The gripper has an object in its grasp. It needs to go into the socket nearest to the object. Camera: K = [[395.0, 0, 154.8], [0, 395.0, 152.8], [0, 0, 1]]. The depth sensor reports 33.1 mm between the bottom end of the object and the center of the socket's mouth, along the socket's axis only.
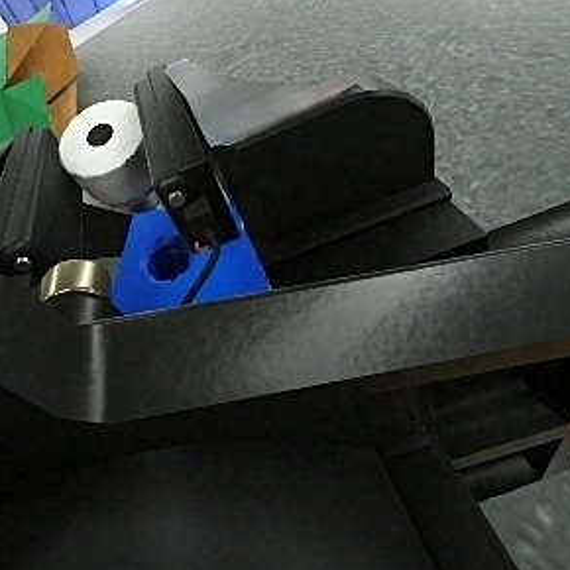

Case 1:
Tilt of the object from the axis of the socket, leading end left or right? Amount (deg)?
right, 7°
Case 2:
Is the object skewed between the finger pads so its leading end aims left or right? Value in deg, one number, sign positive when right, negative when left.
-1
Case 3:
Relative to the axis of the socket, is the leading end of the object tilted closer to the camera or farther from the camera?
farther
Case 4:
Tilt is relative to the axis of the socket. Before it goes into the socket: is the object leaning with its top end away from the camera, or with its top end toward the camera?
toward
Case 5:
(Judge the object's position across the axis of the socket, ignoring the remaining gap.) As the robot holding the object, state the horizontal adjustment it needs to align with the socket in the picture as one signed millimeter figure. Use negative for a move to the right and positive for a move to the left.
+2.1 mm
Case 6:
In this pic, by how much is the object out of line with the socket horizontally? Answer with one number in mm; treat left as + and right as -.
-2.1 mm
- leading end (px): [145, 198]
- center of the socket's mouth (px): [166, 258]
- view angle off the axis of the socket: 42°
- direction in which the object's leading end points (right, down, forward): [0.32, 0.56, 0.77]
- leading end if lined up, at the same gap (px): [139, 198]
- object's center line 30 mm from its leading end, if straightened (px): [114, 127]
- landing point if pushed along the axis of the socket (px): [172, 258]
